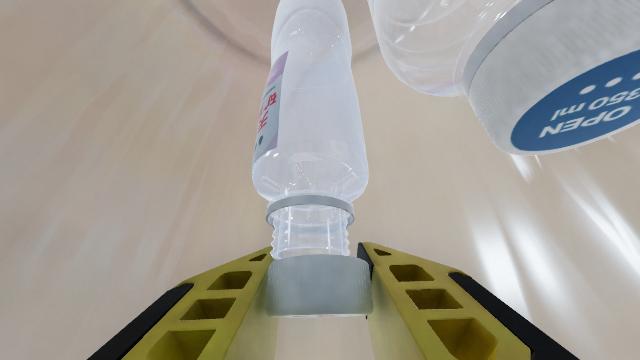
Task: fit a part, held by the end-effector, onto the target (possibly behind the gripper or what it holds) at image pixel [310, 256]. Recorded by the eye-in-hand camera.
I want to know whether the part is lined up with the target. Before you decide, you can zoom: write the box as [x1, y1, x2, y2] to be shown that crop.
[250, 180, 430, 360]
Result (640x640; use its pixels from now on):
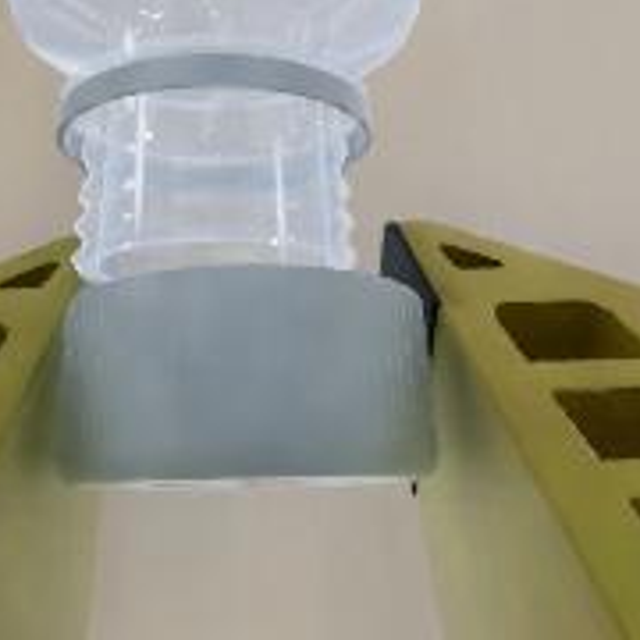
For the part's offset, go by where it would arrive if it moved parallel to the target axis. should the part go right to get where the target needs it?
no
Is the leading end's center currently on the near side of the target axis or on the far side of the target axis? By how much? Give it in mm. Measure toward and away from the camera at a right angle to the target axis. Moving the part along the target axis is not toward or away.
Far side, 1 mm
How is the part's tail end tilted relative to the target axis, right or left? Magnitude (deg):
0 degrees
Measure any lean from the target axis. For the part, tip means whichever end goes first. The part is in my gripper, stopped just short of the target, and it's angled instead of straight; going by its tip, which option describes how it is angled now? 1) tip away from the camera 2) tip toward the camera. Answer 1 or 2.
1
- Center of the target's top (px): (214, 273)
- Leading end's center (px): (245, 310)
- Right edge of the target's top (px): (356, 271)
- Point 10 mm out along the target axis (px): (214, 383)
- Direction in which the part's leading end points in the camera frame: [-0.02, -0.83, 0.56]
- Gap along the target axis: 4 mm
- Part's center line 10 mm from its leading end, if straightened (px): (246, 425)
